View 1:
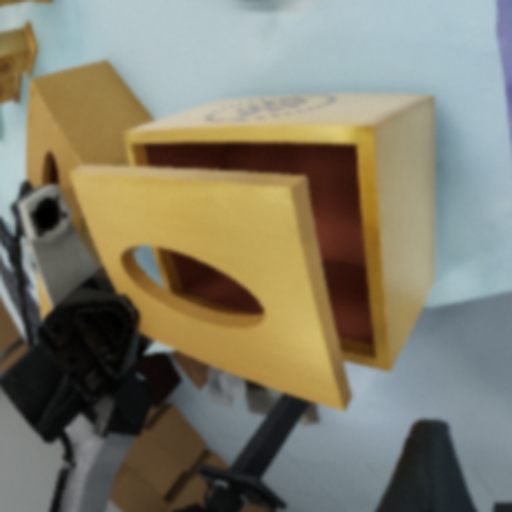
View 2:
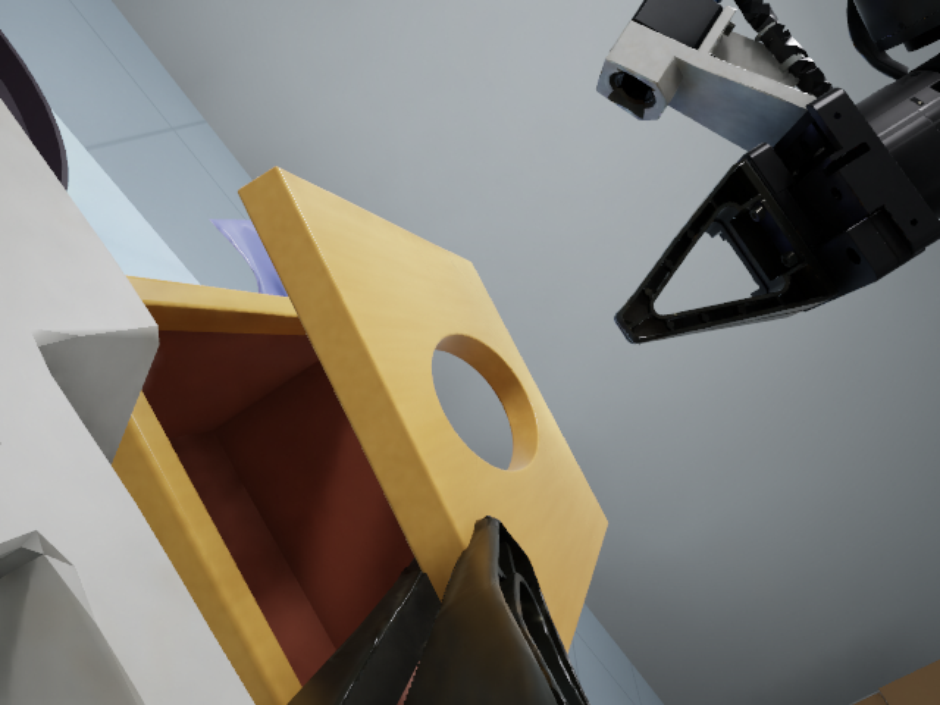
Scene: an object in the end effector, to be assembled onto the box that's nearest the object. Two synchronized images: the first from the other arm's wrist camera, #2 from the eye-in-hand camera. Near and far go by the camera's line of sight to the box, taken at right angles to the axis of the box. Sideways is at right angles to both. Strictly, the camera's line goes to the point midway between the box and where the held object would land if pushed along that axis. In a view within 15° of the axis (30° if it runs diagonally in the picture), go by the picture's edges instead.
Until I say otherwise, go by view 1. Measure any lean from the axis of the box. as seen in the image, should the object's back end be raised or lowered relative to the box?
it should be raised.
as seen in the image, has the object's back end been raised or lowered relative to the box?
it's been lowered.
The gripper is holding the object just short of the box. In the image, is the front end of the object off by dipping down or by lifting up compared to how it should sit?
up
